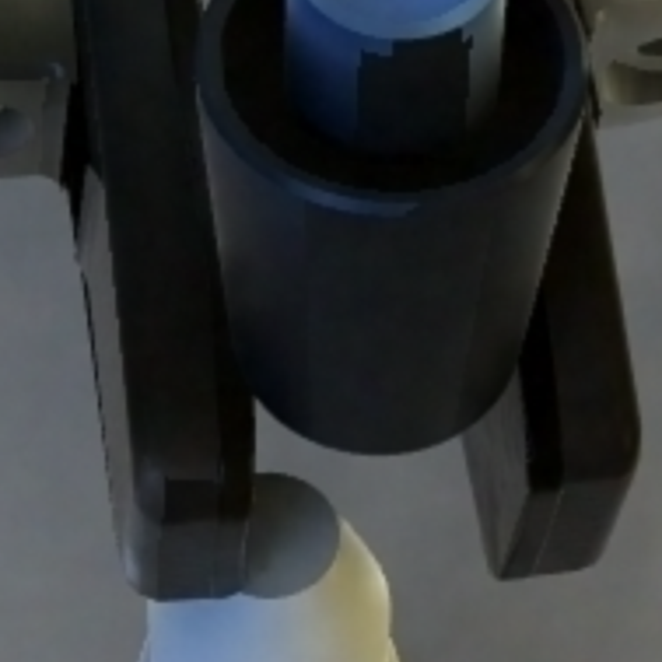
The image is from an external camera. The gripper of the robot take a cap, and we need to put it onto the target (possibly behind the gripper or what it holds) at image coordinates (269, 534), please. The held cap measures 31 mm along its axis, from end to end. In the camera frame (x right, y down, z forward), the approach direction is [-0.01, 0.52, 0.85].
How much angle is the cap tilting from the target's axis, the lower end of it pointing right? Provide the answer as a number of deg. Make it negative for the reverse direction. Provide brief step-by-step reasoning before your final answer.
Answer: Lower end at (375, 340)
20 mm back along its center line: (389, 102)
If it were straight, that would be at (387, 135)
The difference has a component of 1.9 px right
At about 20.61 px/mm, that's 1.9 / 20.61 = 0.1 mm
Its tail end leans asin(0.1 / 20) = 0° that way
=> 0
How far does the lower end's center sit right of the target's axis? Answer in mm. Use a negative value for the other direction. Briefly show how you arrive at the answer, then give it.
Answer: Lower end at (375, 340), target at (269, 534)
Gap along the axis ≈ 16.5 mm
Pushed straight on, it lands at (367, 482)
Its miss has a component of 96.4 px right
Scale that way ≈ 17.52 px/mm
Offset = 96.4 / 17.52 = 5.5 mm
=> +5.5
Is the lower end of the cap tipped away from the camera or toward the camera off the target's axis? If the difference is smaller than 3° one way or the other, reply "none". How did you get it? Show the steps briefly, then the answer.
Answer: If it were straight, the cap would be seen about 30° from end-on
It's seen about 35° from end-on
Its tail end leans 35 - 30 = 5° away from the camera, so its lower end points toward the camera
=> toward
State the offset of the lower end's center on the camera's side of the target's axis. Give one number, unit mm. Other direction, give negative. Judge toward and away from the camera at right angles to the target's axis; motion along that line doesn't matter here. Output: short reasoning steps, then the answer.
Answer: Lower end at (375, 340), target at (269, 534)
Gap along the axis ≈ 16.5 mm
Pushed straight on, it lands at (367, 482)
Its miss has a component of 55.3 px away from the camera
Scale that way ≈ 15.68 px/mm
Offset = 55.3 / 15.68 = 3.5 mm
=> -3.5
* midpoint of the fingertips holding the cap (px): (382, 549)
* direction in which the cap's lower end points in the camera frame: [-0.01, 0.60, 0.80]
